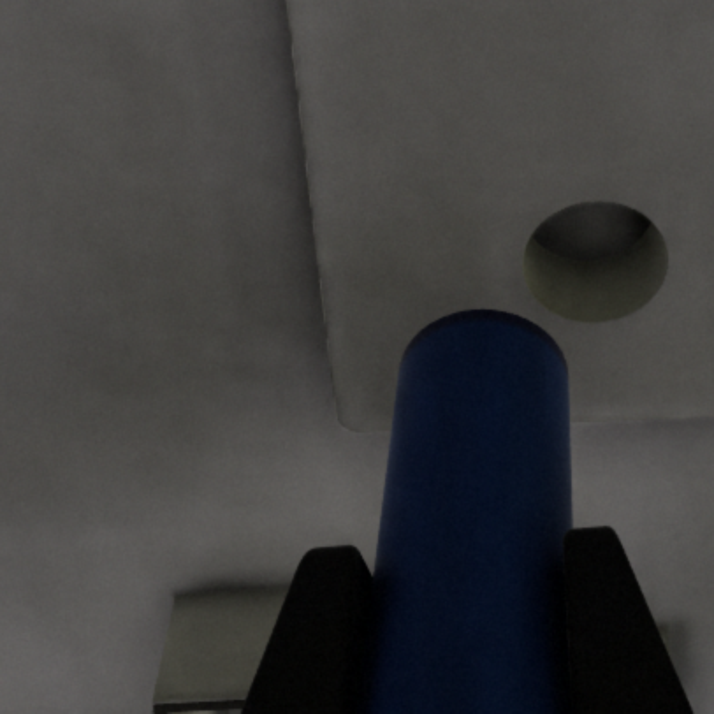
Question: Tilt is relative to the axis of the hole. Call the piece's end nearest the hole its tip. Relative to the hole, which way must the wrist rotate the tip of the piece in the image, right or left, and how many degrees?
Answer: Left, 2 degrees

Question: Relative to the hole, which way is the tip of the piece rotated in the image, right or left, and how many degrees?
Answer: Right, 2 degrees

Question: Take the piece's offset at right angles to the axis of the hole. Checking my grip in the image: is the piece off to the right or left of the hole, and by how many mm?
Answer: Left, 12 mm

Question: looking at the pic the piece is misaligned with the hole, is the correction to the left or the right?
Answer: to the right

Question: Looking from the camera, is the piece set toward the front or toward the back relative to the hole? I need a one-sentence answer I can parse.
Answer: It is set toward the front.
